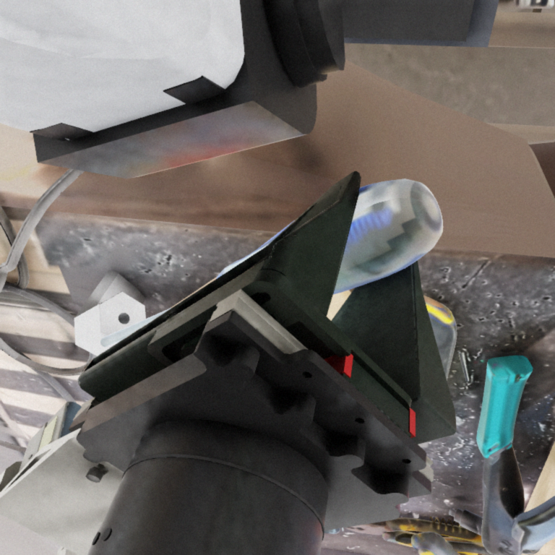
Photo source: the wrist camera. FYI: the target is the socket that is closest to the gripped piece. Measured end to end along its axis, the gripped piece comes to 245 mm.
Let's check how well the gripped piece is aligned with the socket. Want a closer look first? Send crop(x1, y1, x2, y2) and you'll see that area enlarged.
crop(30, 290, 150, 410)
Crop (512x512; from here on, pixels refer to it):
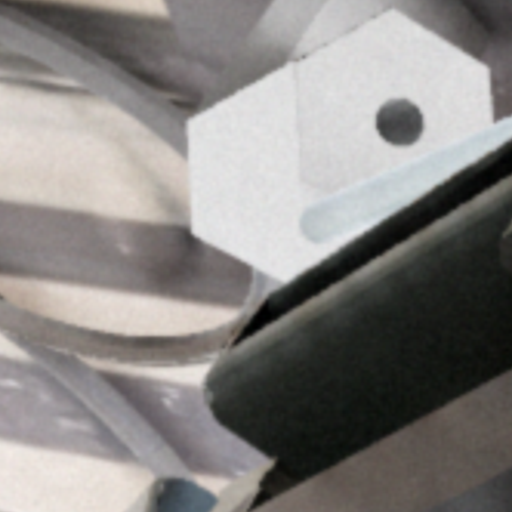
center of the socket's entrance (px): (400, 122)
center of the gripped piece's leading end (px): (316, 225)
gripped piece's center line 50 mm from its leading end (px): (471, 159)
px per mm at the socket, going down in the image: 5.9
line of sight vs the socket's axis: 29°
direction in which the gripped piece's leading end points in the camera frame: [-0.68, 0.28, 0.67]
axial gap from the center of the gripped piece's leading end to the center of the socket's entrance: 6.2 mm
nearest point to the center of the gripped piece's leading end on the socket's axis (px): (417, 114)
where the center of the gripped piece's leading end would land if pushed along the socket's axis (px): (299, 232)

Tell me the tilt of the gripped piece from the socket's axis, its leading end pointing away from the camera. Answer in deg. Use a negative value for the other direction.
0

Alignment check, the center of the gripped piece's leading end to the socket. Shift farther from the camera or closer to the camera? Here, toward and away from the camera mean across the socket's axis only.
farther

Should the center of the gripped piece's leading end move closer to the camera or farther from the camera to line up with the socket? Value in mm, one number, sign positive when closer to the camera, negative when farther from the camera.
-24.2
